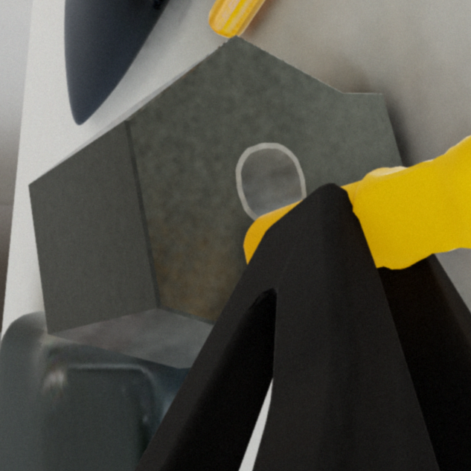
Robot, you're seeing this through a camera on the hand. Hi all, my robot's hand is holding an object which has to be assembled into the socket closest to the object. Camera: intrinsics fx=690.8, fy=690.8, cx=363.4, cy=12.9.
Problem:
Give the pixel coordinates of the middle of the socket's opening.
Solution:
(272, 183)
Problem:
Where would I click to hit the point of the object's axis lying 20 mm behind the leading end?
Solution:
(342, 230)
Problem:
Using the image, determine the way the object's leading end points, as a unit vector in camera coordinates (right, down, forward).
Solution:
[-0.60, 0.38, 0.70]
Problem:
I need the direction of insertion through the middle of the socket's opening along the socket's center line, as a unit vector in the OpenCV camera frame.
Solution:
[-0.65, 0.39, 0.65]
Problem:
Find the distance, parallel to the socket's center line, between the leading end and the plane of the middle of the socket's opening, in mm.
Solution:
13 mm
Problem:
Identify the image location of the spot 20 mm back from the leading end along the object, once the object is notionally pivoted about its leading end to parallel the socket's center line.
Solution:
(349, 227)
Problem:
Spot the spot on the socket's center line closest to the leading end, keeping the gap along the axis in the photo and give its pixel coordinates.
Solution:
(314, 166)
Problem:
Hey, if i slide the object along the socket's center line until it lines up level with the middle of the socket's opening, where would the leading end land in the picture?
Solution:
(225, 263)
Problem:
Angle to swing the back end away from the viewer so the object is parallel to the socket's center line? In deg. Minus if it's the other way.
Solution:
+4
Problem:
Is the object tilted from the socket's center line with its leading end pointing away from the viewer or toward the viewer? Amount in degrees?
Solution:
Away, 4°
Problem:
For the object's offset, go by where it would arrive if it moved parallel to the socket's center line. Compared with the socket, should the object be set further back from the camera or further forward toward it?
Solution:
Further back
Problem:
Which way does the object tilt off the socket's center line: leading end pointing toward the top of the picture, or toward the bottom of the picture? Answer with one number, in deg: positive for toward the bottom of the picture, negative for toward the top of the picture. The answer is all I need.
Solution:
0
